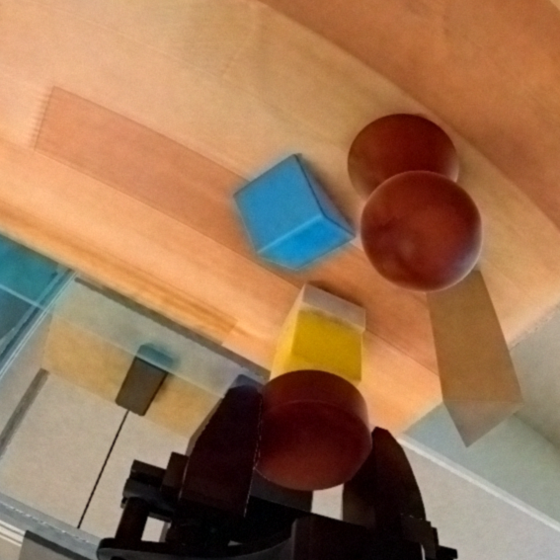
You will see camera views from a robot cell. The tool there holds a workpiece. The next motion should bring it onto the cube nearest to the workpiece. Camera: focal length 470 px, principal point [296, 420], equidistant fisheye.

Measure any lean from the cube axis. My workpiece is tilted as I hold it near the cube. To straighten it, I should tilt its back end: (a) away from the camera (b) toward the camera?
a
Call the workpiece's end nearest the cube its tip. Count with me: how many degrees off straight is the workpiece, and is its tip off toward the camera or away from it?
8 degrees, away from the camera.
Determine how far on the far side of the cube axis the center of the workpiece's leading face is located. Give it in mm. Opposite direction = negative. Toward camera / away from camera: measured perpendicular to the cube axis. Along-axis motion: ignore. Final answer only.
-4.7
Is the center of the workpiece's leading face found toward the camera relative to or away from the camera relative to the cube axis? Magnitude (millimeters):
toward, 4.7 mm
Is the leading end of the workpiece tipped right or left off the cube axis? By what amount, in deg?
left, 3°
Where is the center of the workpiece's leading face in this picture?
[309, 417]
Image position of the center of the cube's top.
[311, 392]
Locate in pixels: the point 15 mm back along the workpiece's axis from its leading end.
[308, 447]
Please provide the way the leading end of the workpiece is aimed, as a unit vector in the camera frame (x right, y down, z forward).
[0.04, -0.65, 0.76]
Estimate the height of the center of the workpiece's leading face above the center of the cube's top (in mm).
16.3 mm
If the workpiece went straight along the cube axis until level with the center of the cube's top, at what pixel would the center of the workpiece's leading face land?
[313, 384]
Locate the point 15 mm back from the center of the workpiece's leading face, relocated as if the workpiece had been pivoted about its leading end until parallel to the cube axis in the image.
[305, 451]
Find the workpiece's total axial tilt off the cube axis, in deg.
9°
